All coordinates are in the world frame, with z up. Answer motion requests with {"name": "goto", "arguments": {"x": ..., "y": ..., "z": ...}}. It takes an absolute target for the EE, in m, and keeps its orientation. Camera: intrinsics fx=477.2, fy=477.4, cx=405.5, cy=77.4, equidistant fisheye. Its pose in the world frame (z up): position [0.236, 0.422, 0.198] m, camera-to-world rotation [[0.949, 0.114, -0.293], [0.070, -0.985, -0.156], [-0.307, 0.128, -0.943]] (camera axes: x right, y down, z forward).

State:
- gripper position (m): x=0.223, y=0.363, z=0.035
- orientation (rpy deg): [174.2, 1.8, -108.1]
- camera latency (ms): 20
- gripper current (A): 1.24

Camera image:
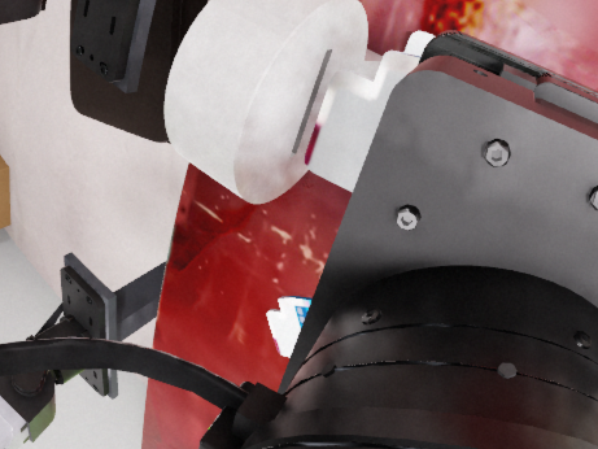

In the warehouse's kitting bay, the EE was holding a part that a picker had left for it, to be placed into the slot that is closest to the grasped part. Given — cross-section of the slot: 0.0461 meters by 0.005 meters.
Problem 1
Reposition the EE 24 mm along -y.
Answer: {"name": "goto", "arguments": {"x": 0.223, "y": 0.339, "z": 0.035}}
